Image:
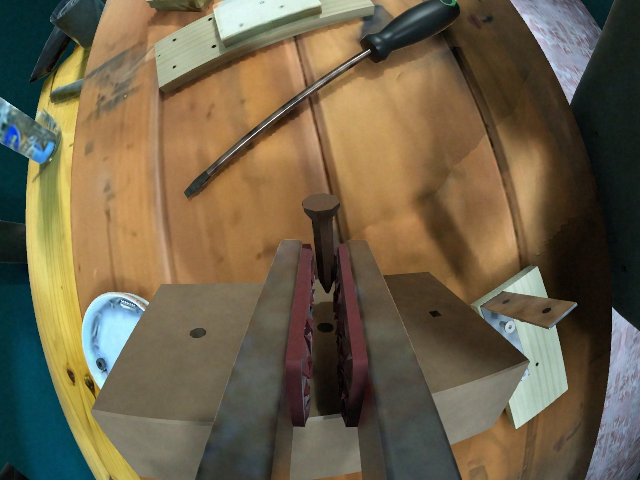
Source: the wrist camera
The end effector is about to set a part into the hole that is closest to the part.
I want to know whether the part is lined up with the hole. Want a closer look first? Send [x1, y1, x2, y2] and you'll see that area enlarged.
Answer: [220, 180, 410, 370]
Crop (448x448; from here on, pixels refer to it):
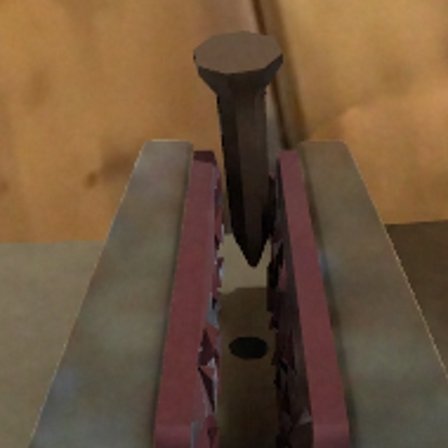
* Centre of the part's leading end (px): (253, 264)
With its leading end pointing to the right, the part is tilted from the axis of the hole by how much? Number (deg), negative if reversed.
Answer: +5
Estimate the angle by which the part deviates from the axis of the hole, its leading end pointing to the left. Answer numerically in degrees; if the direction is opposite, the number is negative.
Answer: -5
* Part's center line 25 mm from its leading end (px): (239, 76)
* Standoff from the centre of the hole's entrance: 11.8 mm
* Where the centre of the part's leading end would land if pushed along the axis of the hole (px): (249, 347)
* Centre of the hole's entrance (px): (249, 347)
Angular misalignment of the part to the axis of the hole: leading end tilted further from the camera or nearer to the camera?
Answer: Further
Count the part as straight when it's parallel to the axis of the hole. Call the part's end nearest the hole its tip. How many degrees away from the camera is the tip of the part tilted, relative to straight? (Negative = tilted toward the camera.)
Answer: 17°
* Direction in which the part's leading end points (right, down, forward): [0.07, 0.81, 0.58]
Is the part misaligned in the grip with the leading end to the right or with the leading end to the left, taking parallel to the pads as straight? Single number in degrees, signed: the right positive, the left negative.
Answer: +4
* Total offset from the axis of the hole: 0.0 mm
